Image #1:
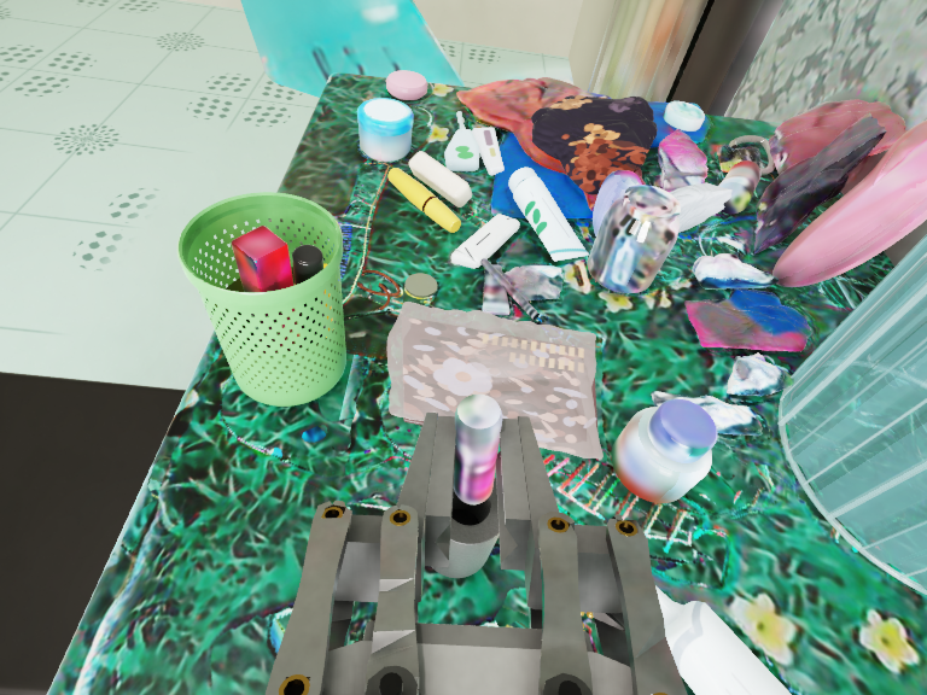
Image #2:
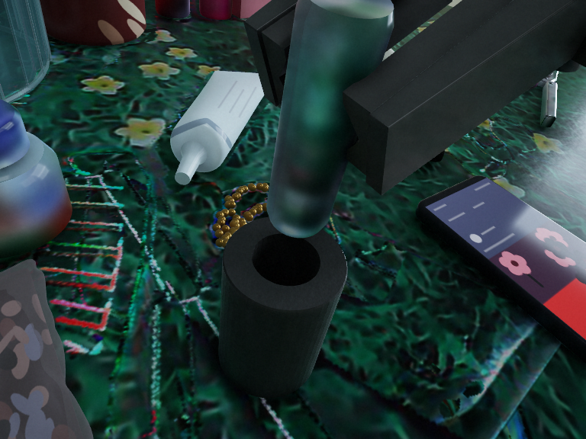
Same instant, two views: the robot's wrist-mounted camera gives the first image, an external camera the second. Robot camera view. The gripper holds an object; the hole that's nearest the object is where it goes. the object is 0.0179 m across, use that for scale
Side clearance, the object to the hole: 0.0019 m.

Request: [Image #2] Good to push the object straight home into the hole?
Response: Not yet. Tilt the object's top 7° farther from the camera, pivoting on its bottom. Then slide it straight in.
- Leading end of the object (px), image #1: [472, 488]
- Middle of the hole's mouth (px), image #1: [468, 503]
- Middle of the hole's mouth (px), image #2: [286, 258]
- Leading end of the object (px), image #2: [296, 215]
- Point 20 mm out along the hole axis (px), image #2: [295, 211]
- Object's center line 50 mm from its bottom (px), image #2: [337, 47]
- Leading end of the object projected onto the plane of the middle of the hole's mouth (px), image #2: [288, 258]
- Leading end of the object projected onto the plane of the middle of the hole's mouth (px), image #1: [467, 503]
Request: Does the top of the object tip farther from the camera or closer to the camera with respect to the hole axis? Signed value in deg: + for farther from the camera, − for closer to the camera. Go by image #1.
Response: 3
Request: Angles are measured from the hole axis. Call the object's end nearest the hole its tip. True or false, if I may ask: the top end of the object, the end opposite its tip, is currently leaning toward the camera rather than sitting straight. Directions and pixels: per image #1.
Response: False
